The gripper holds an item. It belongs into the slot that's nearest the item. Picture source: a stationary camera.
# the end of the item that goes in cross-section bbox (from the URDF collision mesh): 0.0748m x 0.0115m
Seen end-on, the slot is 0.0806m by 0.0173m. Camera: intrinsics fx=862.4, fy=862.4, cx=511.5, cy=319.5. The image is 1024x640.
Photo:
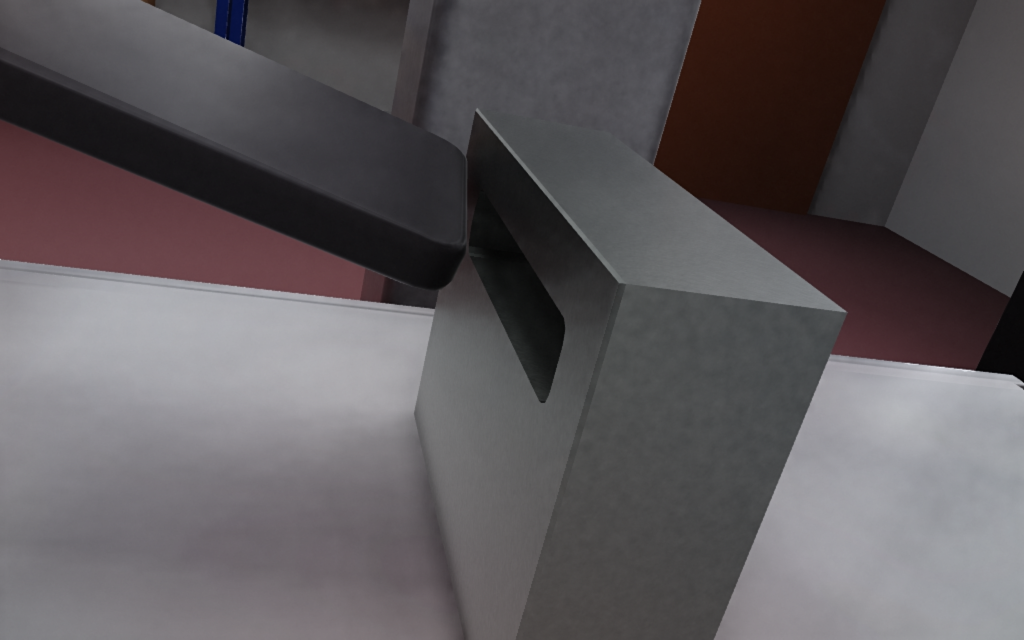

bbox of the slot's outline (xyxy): [466, 184, 568, 412]
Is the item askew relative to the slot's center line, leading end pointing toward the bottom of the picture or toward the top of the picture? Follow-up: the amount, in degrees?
down, 15°
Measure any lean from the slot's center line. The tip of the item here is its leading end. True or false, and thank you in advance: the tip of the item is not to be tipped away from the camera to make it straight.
False
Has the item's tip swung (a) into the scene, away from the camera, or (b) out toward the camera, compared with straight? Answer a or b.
b
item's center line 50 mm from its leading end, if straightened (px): (238, 183)
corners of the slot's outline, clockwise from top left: (479, 184), (568, 324), (544, 412), (466, 249)
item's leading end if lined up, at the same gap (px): (476, 275)
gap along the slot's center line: 7 mm
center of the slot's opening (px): (506, 278)
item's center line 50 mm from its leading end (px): (253, 125)
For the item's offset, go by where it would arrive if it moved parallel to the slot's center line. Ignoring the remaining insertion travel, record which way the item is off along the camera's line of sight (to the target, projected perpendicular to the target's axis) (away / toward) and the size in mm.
Away, 21 mm
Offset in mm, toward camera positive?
-21 mm
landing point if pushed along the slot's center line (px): (489, 219)
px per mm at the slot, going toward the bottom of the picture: 4.7
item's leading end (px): (461, 215)
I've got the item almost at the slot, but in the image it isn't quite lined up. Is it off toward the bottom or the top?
top
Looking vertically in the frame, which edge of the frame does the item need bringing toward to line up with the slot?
The bottom edge
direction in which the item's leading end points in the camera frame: [0.90, 0.37, 0.24]
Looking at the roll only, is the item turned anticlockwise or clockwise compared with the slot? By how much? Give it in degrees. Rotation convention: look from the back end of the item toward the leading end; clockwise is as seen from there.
clockwise, 5°
